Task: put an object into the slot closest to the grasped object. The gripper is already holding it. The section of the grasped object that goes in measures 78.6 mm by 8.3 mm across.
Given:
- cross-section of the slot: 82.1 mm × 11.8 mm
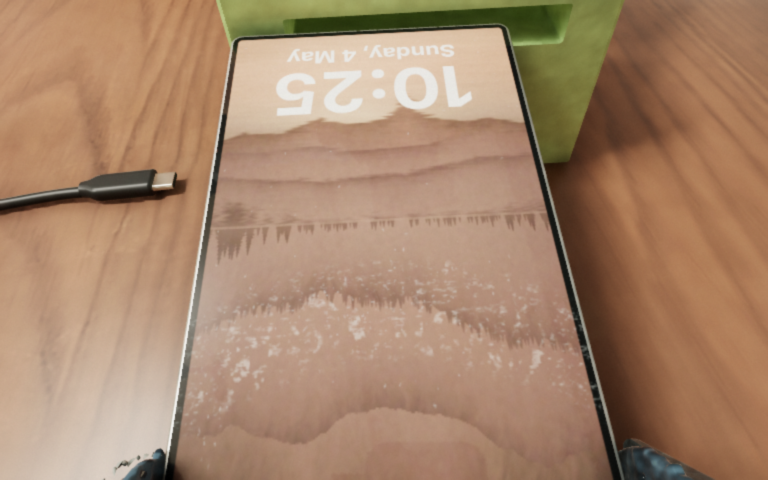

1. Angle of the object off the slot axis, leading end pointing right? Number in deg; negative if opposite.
2

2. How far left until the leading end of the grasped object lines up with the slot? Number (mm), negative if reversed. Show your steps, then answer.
Leading end at (372, 39), slot at (427, 31)
Gap along the axis ≈ 0.8 mm
Pushed straight in, it lands at (372, 38)
Its miss has a component of 55.2 px left
Scale that way ≈ 3.44 px/mm
Offset = 55.2 / 3.44 = 16.0 mm
=> -16.0

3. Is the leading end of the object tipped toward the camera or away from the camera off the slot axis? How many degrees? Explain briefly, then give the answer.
If it were straight, the object would be seen about 28° from end-on
It's seen about 39° from end-on
Its tail end leans 39 - 28 = 11° away from the camera, so its leading end points toward the camera
=> toward, 11°
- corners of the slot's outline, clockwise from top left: (282, 19), (573, 3), (562, 43), (289, 58)
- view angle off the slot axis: 28°
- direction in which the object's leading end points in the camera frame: [-0.03, -0.87, 0.48]
